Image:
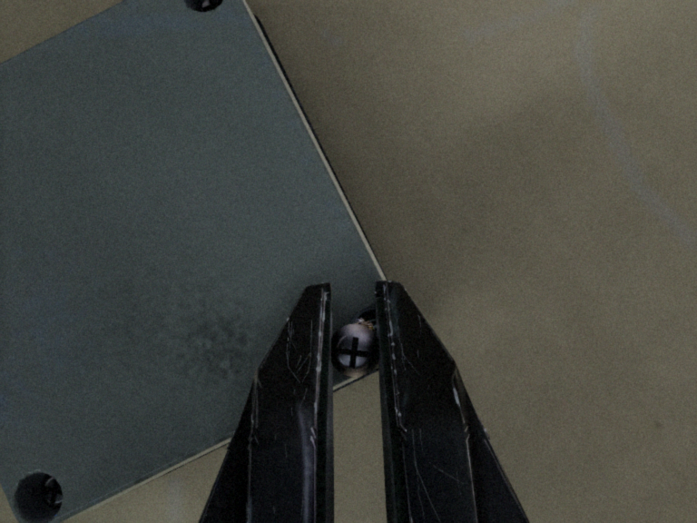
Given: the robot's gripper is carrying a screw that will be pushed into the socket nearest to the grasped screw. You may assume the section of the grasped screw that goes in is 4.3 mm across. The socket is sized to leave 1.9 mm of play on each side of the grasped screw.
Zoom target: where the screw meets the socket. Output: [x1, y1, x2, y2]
[320, 280, 440, 400]
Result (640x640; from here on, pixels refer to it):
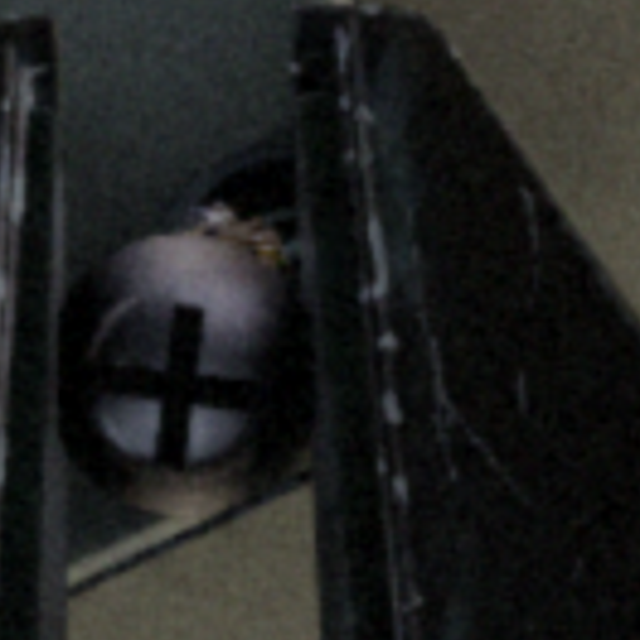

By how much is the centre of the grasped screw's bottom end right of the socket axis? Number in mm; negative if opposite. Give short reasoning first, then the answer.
Leading end at [222, 267], socket at [280, 273]
Gap along the axis ≈ 0.7 mm
Pushed straight in, it lands at [224, 267]
Its miss has a component of 56.2 px left
Scale that way ≈ 31.91 px/mm
Offset = 56.2 / 31.91 = 1.8 mm
So: -1.8

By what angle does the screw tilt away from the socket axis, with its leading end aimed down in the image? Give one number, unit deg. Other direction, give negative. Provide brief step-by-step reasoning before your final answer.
Leading end at [222, 267]
20 mm back along its center line: [188, 363]
If it were straight, that would be at [180, 257]
The difference has a component of 105.7 px down in the image
At about 37.82 px/mm, that's 105.7 / 37.82 = 2.8 mm
Its back end leans asin(2.8 / 20) = 8° that way, so its leading end points up in the image
So: -8

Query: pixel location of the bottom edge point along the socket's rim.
[280, 405]

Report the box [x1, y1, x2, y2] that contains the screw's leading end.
[155, 199, 290, 334]

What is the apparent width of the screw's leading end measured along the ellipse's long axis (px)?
138

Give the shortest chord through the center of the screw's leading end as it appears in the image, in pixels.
132

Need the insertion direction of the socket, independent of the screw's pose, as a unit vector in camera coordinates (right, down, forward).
[0.07, 0.10, 0.99]

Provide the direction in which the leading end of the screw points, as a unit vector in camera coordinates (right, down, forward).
[0.06, -0.04, 1.00]

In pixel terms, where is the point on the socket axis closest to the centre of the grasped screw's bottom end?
[279, 273]

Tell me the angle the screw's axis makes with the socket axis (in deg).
8
